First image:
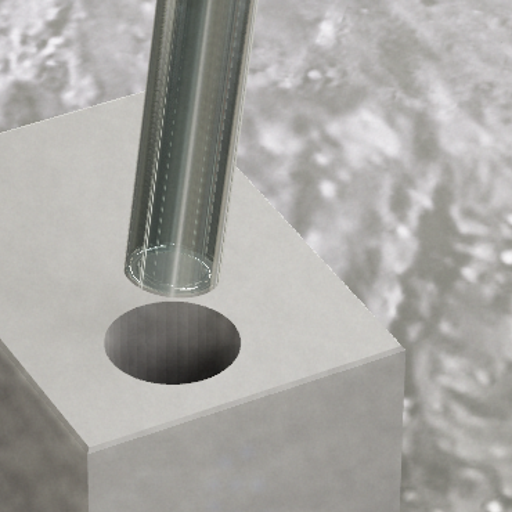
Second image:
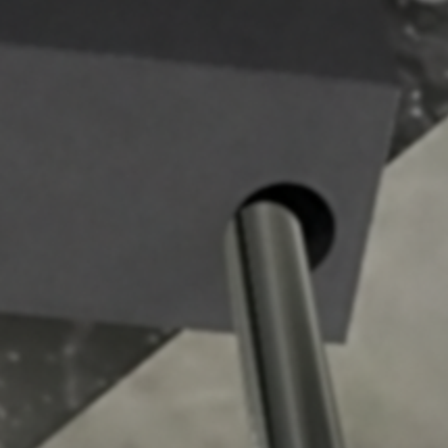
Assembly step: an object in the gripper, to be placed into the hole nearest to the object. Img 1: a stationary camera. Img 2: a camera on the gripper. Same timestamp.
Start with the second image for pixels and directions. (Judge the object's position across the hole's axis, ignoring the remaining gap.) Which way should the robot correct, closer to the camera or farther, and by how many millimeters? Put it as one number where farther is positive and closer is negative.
+2.6 mm

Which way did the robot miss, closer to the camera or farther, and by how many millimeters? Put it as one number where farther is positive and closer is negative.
-2.6 mm

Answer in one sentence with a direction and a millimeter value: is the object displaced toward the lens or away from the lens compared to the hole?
It is displaced 2.6 mm toward the lens.

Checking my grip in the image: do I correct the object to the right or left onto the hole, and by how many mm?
Right, 2.7 mm

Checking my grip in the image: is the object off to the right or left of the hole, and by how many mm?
Left, 2.7 mm

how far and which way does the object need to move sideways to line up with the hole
2.7 mm right

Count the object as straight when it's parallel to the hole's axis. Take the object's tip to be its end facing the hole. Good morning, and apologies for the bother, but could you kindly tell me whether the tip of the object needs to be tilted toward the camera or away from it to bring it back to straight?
Toward

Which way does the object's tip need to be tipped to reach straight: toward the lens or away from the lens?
Toward the lens, by 8°.

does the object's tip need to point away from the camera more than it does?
no
